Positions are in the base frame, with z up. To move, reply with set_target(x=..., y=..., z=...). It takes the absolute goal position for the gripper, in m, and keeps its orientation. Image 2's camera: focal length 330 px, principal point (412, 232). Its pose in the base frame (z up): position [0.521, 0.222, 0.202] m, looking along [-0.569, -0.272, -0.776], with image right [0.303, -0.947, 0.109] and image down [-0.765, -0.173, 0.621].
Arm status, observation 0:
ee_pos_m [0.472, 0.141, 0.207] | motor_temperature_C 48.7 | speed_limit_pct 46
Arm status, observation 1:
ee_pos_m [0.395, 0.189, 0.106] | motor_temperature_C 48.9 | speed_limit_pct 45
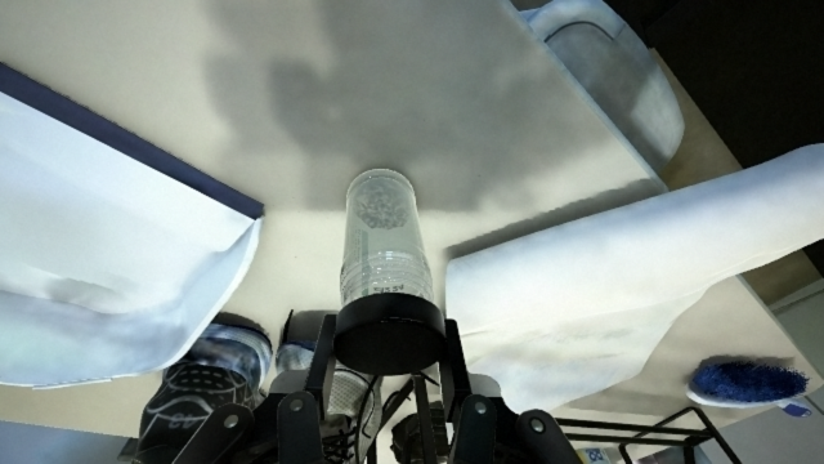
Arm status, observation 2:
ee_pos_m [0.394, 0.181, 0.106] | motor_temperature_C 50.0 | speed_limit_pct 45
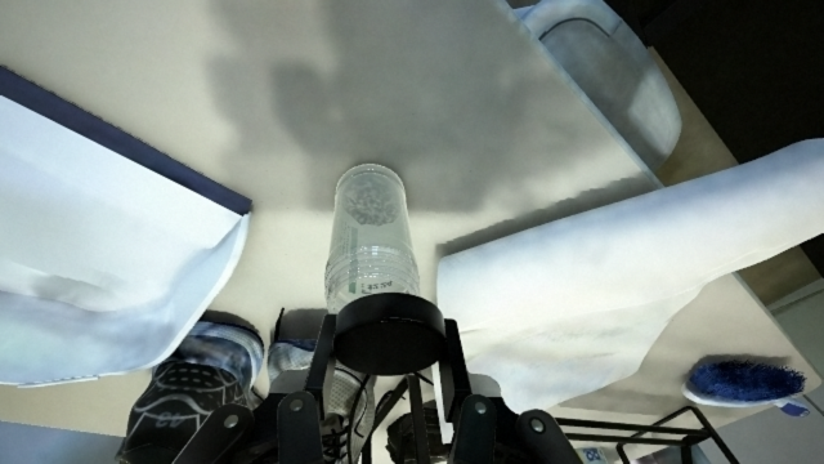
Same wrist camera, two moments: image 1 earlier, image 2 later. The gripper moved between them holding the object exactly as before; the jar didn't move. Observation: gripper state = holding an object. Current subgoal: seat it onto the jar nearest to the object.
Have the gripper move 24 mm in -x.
set_target(x=0.370, y=0.181, z=0.106)
